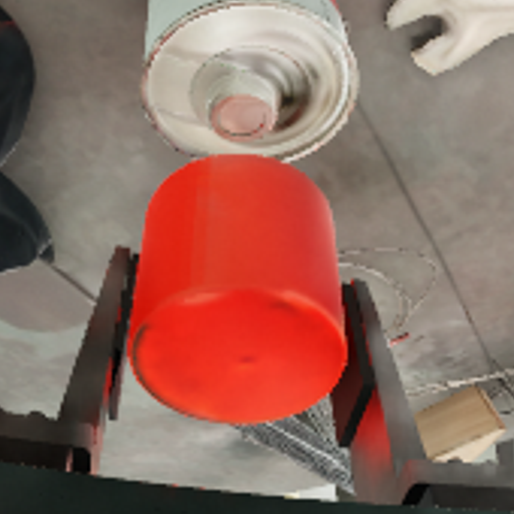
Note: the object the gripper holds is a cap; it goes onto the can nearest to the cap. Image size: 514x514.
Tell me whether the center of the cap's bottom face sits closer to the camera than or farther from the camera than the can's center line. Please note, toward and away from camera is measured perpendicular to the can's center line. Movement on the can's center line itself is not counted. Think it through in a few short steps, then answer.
Leading end at (238, 231), can at (241, 119)
Gap along the axis ≈ 34.2 mm
Pushed straight on, it lands at (234, 153)
Its miss has a component of 33.5 px farther from the camera
Scale that way ≈ 2.3 px/mm
Offset = 33.5 / 2.3 = 14.6 mm
So: farther

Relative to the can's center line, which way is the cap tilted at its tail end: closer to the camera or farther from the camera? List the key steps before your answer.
Leading end at (238, 231)
50 mm back along its center line: (236, 360)
If it were straight, that would be at (246, 377)
The difference has a component of 15.5 px closer to the camera
At about 1.95 px/mm, that's 15.5 / 1.95 = 7.9 mm
Its tail end leans asin(7.9 / 50) = 9° that way, so its leading end points farther from the camera
So: closer

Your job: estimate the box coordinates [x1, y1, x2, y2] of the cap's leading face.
[145, 153, 332, 297]

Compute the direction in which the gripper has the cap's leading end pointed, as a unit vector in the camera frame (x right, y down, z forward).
[0.03, -0.74, 0.67]
